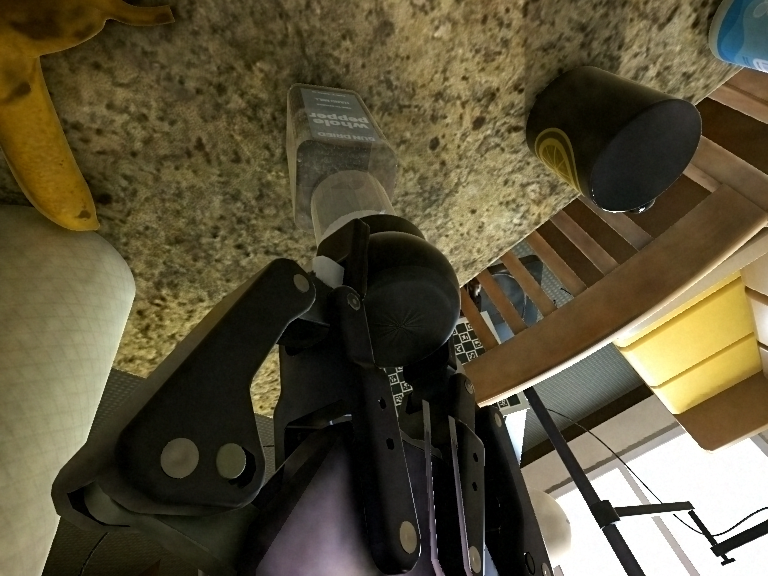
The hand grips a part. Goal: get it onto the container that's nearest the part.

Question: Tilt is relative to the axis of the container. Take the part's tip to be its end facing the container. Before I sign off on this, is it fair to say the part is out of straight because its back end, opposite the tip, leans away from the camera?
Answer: No
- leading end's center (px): [377, 263]
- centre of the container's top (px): [363, 249]
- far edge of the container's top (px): [374, 281]
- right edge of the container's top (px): [406, 235]
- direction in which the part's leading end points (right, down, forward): [-0.21, -0.56, 0.80]
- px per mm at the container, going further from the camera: 1.7
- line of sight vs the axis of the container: 37°
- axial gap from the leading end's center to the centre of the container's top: 14 mm
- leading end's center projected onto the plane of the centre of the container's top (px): [370, 245]
